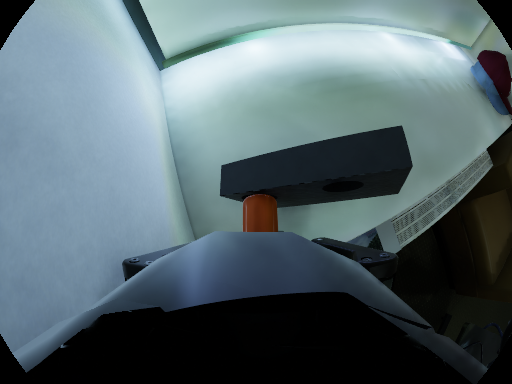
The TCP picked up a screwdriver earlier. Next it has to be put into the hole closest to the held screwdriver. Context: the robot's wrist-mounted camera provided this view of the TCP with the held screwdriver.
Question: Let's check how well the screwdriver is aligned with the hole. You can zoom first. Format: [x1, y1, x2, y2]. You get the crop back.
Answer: [180, 160, 280, 260]
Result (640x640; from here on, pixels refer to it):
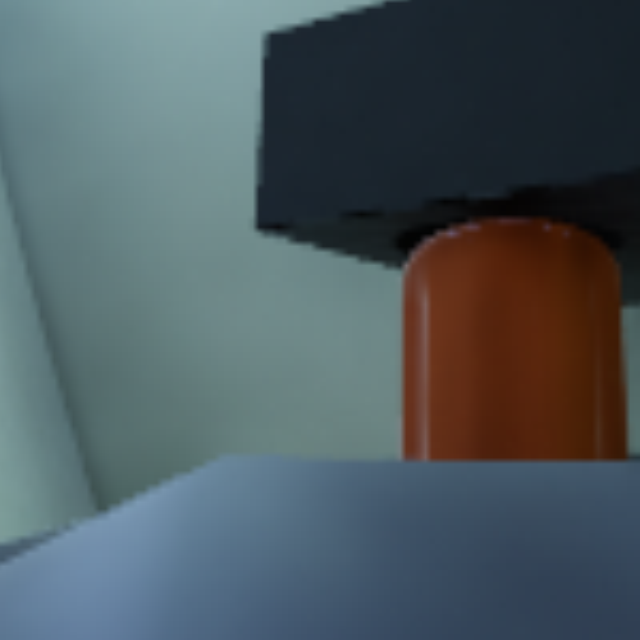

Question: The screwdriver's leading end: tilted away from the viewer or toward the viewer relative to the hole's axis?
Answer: away

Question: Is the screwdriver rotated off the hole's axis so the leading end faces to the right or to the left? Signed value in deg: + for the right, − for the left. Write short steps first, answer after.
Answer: Leading end at (510,251)
20 mm back along its center line: (513,387)
If it were straight, that would be at (510,392)
The difference has a component of 2.8 px to the right
At about 7.29 px/mm, that's 2.8 / 7.29 = 0.4 mm
Its rear end leans asin(0.4 / 20) = 1° that way, so its leading end points to the left
Final answer: -1

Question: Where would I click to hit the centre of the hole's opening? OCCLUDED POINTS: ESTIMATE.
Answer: (508,244)

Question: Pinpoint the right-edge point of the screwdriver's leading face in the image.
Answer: (608,249)

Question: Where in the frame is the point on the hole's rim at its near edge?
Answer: (508,218)

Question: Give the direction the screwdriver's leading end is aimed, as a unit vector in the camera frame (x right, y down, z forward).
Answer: [-0.01, -0.91, 0.42]

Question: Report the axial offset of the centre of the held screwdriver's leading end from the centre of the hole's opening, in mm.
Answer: 3.3 mm

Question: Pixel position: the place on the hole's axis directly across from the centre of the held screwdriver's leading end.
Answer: (508,266)

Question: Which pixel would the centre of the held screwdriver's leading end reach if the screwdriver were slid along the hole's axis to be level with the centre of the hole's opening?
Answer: (510,227)
